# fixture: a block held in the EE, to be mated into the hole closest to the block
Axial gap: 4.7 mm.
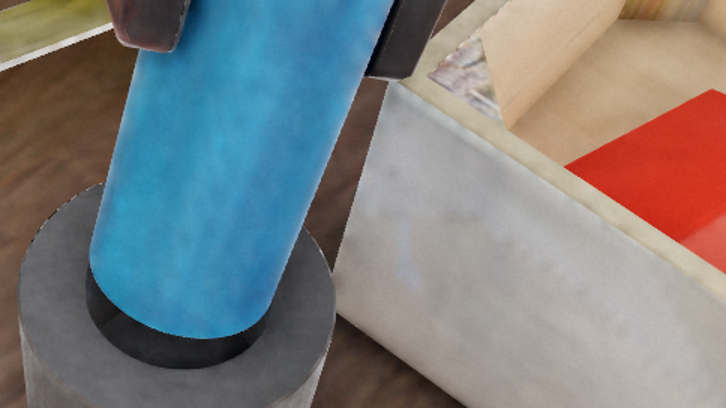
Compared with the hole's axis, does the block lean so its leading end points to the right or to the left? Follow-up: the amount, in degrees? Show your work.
Leading end at [181, 272]
30 mm back along its center line: [233, 116]
If it were straight, that would be at [195, 140]
The difference has a component of 36.0 px to the right
At about 7.43 px/mm, that's 36.0 / 7.43 = 4.8 mm
Its rear end leans asin(4.8 / 30) = 9° that way, so its leading end points to the left
Final answer: left, 9°
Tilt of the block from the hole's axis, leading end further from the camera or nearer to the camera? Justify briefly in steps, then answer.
If it were straight, the block would be seen about 36° from end-on
It's seen about 49° from end-on
Its rear end leans 49 - 36 = 13° further from the camera, so its leading end points nearer to the camera
Final answer: nearer
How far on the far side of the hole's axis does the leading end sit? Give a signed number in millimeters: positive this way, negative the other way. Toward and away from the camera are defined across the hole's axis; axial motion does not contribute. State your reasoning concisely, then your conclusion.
Leading end at [181, 272], hole at [180, 288]
Gap along the axis ≈ 4.7 mm
Pushed straight in, it lands at [180, 290]
Its miss has a component of 1.4 px nearer to the camera
Scale that way ≈ 5.15 px/mm
Offset = 1.4 / 5.15 = 0.3 mm
Final answer: -0.3
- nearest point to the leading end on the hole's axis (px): [182, 271]
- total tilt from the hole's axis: 15°
